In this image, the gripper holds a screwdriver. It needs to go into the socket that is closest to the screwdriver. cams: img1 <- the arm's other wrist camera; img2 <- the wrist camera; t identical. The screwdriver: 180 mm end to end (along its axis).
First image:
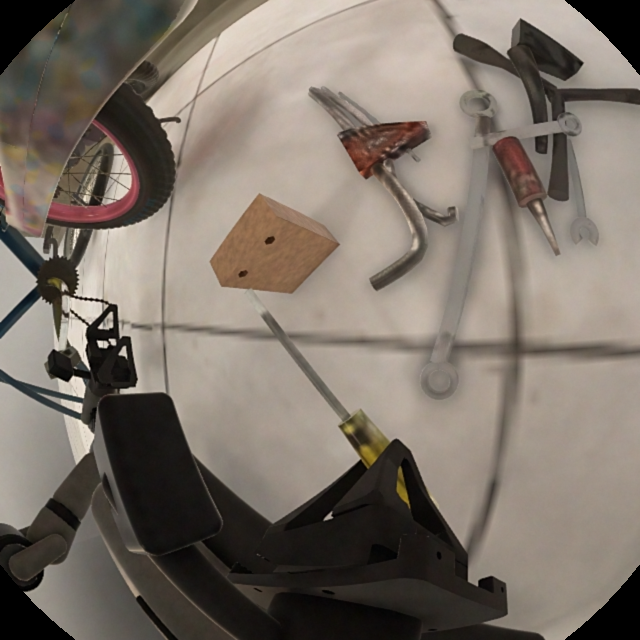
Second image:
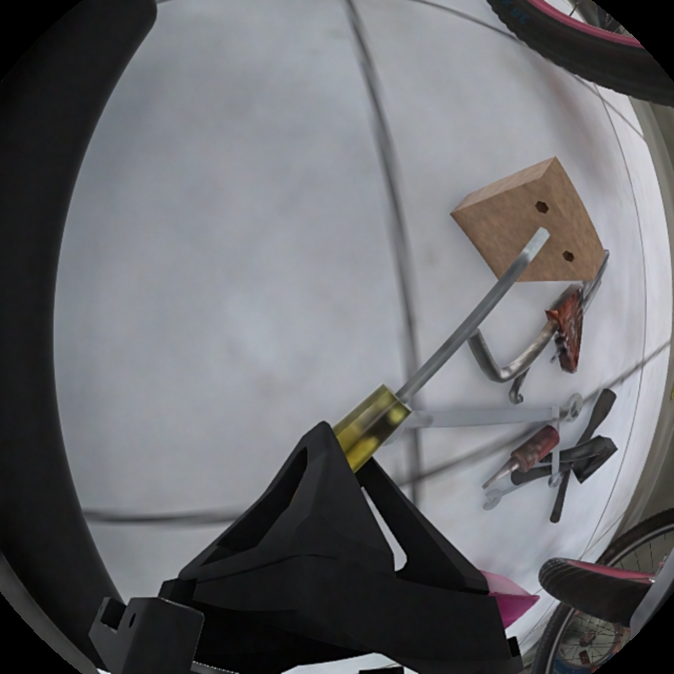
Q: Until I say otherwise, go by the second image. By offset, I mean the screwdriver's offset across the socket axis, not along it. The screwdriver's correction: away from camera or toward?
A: Away from the camera.
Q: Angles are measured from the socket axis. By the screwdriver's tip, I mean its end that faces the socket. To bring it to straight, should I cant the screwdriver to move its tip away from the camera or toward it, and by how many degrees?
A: Tip away from the camera, 6.8°
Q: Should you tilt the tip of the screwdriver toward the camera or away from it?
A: away
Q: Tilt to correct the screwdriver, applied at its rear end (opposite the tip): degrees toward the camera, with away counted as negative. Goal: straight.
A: 6.8°
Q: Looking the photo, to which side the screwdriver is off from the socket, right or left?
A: Right
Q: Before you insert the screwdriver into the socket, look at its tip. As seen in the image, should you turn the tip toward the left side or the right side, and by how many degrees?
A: The left side, 2.6 degrees
